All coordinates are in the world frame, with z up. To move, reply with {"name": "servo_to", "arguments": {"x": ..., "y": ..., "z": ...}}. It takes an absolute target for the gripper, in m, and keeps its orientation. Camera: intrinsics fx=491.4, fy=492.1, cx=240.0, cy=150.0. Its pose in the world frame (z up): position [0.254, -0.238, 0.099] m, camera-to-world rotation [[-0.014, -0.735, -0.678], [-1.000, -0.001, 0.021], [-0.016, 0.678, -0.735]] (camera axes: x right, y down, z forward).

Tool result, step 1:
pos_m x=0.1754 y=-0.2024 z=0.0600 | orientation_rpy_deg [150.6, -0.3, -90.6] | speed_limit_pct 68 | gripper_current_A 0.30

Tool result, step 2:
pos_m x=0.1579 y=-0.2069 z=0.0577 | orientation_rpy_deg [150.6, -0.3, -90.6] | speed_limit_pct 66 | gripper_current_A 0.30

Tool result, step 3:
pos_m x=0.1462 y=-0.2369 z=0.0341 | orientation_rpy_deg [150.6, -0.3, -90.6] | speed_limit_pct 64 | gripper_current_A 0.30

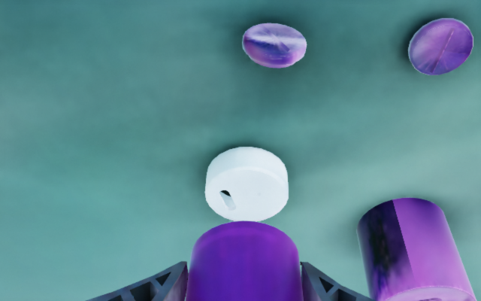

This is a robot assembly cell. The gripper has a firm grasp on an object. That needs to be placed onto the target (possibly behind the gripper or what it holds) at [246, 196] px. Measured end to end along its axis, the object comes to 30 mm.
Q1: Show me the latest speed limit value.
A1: 64%

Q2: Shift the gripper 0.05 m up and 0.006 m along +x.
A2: {"name": "servo_to", "arguments": {"x": 0.1522, "y": -0.2369, "z": 0.0841}}
